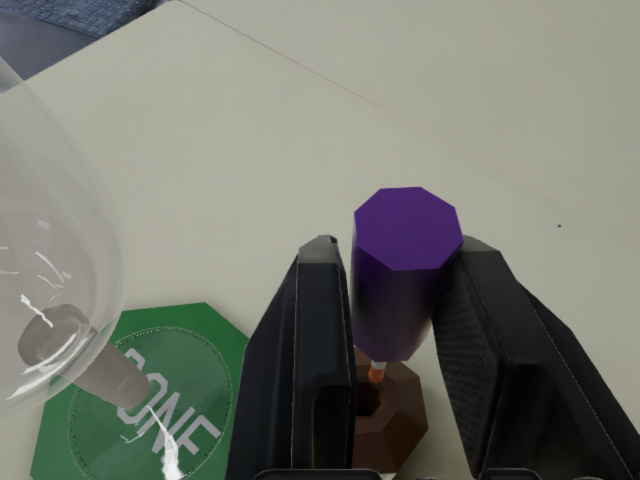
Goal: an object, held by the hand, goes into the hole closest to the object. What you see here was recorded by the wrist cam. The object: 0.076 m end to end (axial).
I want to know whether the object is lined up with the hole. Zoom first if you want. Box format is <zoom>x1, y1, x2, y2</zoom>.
<zoom>310, 330, 430, 450</zoom>
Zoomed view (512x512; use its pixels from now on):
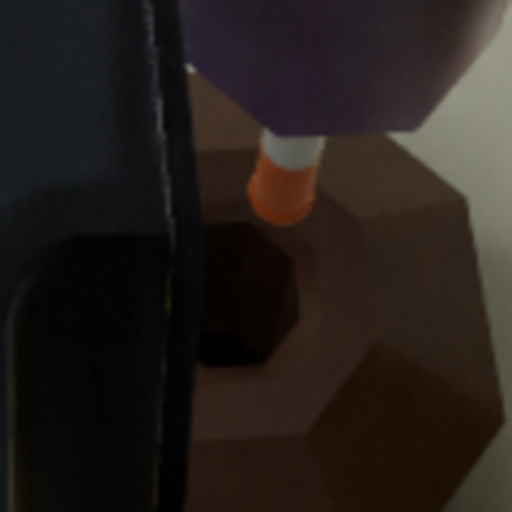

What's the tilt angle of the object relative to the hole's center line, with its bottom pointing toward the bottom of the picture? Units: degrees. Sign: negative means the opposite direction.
+3

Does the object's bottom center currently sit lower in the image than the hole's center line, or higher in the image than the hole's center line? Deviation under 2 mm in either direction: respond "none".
none

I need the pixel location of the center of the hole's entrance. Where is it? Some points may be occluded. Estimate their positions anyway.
x=228, y=288

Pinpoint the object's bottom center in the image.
x=279, y=203

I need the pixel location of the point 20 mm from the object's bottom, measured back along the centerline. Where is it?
x=302, y=94

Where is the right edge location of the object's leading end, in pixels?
x=309, y=202

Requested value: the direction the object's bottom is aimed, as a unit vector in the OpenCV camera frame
[0.02, 0.58, 0.81]

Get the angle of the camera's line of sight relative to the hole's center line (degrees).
14 degrees

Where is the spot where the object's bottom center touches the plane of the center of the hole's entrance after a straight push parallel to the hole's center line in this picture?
x=265, y=267

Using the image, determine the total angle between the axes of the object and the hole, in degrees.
3 degrees
